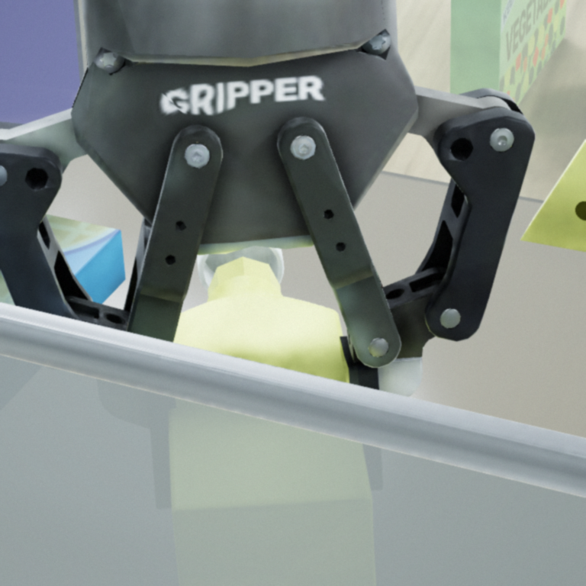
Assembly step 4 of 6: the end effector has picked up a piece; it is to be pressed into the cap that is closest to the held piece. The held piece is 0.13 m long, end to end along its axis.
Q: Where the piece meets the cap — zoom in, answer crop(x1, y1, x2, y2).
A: crop(110, 220, 330, 440)
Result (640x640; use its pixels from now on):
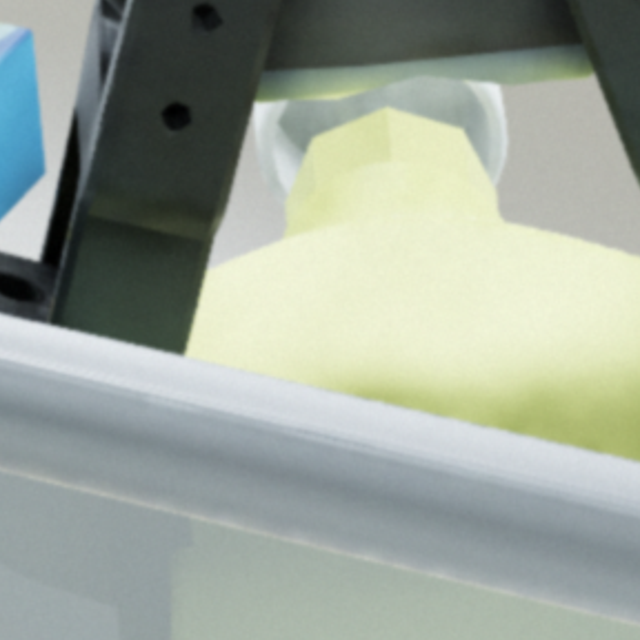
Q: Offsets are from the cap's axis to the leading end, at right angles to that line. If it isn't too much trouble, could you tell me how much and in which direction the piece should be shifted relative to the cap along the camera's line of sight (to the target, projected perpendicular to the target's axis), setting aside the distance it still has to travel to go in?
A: 1.6 mm away from the camera
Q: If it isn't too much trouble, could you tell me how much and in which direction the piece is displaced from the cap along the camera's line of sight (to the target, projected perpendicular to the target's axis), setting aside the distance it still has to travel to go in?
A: 1.6 mm toward the camera
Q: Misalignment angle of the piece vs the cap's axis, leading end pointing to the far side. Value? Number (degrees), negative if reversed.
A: 0
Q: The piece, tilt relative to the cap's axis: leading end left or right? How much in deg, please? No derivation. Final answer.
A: 1° right
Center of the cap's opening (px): (382, 145)
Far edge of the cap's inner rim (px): (394, 236)
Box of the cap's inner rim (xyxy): [273, 52, 489, 236]
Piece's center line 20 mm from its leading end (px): (401, 301)
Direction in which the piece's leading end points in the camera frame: [-0.08, -0.53, 0.84]
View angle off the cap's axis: 32°
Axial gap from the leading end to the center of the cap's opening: 12.8 mm
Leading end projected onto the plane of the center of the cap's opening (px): (381, 132)
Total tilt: 1°
